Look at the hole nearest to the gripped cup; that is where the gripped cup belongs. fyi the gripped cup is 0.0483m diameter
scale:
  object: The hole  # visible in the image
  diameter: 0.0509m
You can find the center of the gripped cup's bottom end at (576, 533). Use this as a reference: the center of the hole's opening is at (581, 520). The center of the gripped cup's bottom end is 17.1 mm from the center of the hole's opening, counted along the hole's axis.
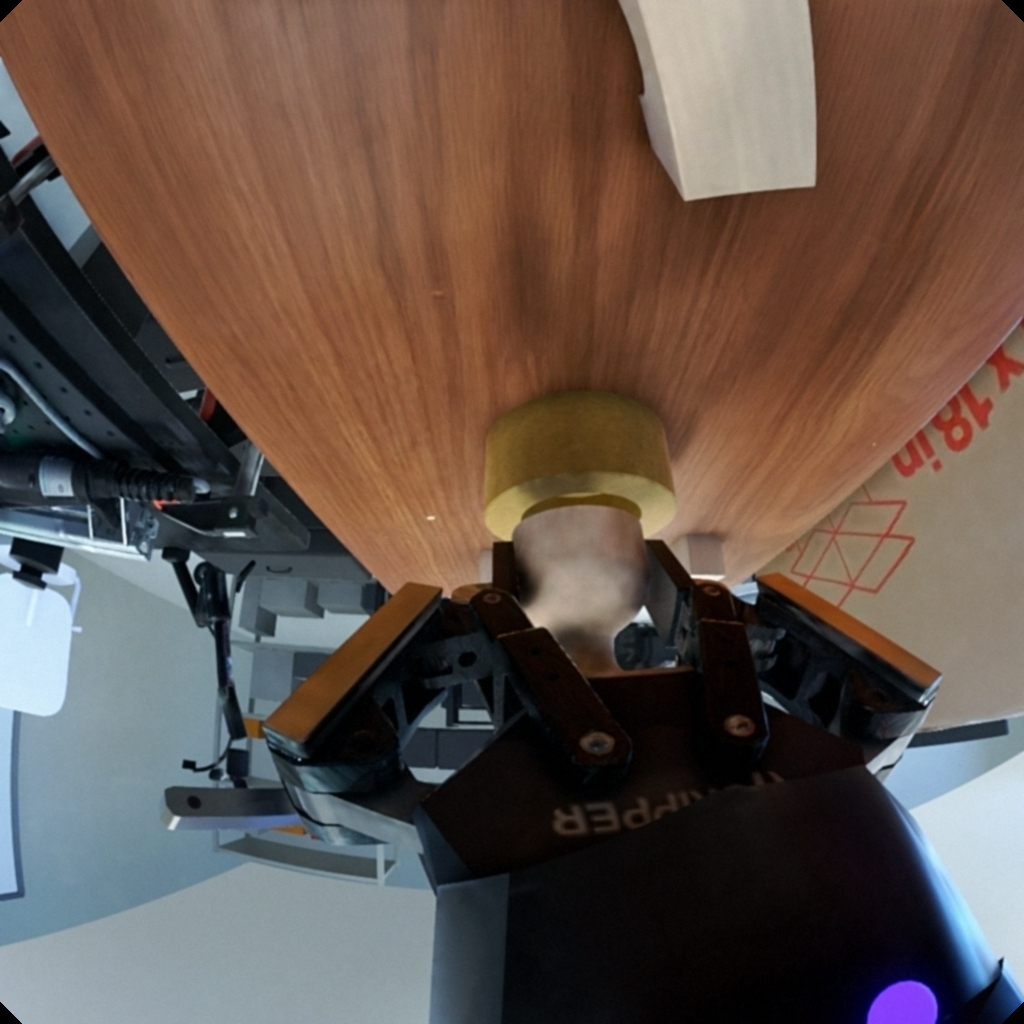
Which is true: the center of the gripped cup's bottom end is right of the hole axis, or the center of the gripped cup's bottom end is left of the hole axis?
left

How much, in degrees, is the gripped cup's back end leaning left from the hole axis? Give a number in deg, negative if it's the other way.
-0.5

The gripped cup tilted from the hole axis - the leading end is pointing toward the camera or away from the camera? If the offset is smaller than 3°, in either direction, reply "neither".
neither

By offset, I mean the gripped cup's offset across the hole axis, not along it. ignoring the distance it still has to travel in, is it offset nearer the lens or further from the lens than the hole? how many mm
nearer the lens, 27.7 mm
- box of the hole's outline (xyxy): [520, 492, 641, 542]
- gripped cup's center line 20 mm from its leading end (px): (580, 588)
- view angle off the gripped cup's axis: 66.9°
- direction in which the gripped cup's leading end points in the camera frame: [-0.01, -0.90, 0.44]
